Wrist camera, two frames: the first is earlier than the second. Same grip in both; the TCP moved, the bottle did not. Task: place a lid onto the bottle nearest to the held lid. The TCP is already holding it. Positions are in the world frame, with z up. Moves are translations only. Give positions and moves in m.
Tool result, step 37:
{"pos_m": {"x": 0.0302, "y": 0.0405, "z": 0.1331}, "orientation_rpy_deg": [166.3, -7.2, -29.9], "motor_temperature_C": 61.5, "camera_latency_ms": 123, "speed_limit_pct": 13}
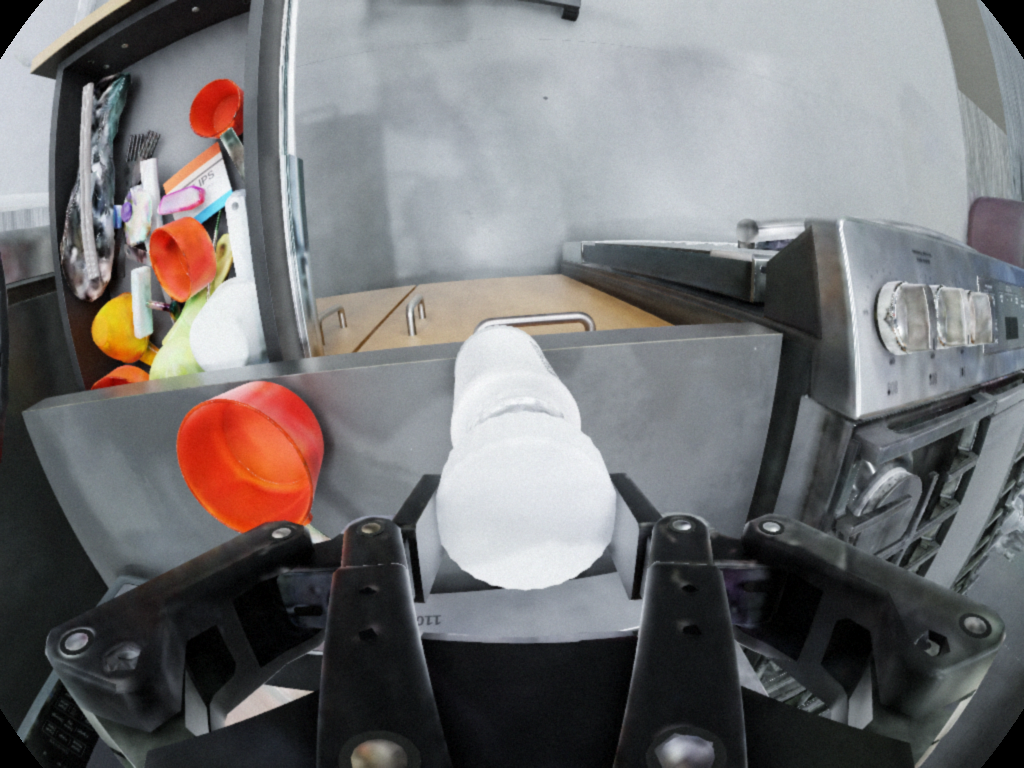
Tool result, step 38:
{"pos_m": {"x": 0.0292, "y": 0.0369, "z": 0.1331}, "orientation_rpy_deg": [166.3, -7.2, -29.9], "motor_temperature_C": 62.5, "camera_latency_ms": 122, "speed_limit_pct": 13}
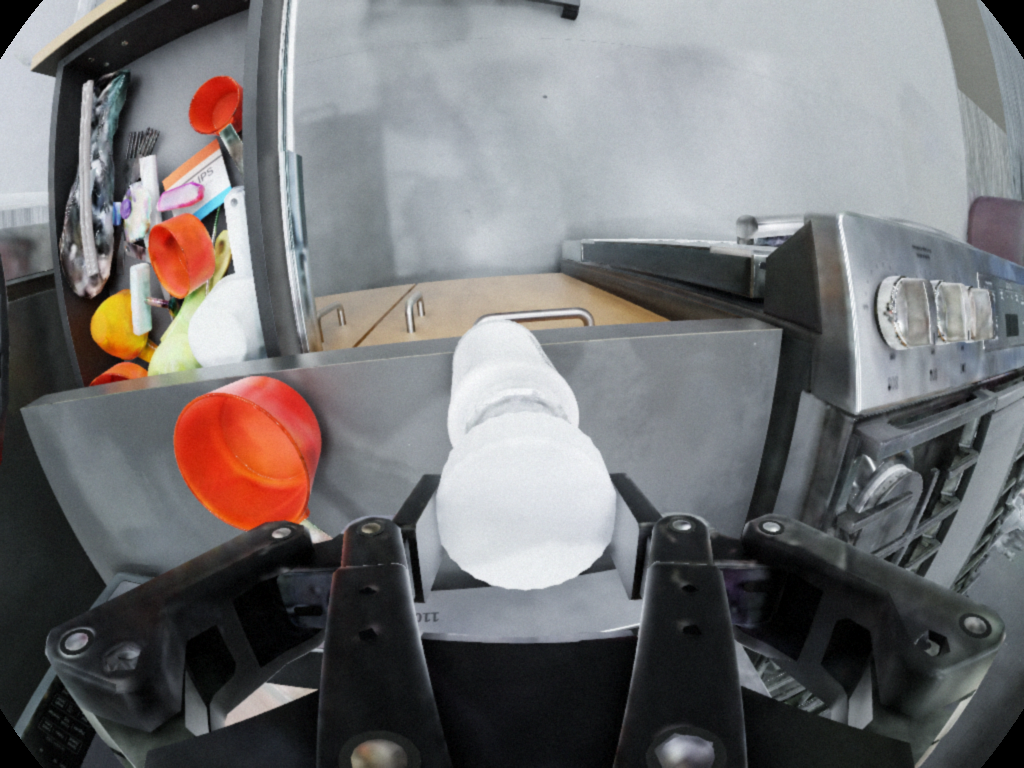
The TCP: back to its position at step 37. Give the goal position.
{"x": 0.0302, "y": 0.0405, "z": 0.1331}
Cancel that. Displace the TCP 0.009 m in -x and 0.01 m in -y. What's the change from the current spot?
{"x": -0.0090, "y": -0.0100, "z": 0.0000}
